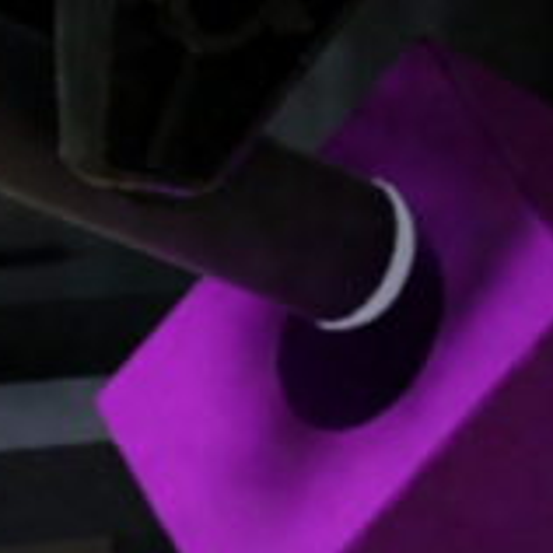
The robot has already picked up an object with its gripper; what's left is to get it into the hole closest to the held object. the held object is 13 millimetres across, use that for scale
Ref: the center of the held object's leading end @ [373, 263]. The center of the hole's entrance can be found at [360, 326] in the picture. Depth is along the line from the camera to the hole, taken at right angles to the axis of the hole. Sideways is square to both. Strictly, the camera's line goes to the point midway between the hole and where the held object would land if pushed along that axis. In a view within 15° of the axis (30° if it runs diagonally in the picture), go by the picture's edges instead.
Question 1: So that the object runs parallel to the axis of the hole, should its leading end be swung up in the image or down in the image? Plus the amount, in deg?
Down, 4°
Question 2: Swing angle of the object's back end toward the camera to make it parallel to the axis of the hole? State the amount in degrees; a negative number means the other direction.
1
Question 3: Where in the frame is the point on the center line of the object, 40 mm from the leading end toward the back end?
[19, 112]
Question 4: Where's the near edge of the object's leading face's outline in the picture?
[415, 284]
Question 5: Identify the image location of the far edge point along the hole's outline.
[294, 291]
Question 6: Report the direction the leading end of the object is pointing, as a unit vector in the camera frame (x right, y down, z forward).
[0.70, 0.28, 0.66]
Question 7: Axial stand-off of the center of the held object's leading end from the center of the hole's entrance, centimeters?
0.13 cm
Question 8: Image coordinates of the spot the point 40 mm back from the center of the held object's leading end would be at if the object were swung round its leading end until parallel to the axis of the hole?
[40, 87]
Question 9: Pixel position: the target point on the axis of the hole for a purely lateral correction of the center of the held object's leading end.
[349, 320]
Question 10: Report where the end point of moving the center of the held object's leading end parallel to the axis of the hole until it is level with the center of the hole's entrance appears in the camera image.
[384, 268]
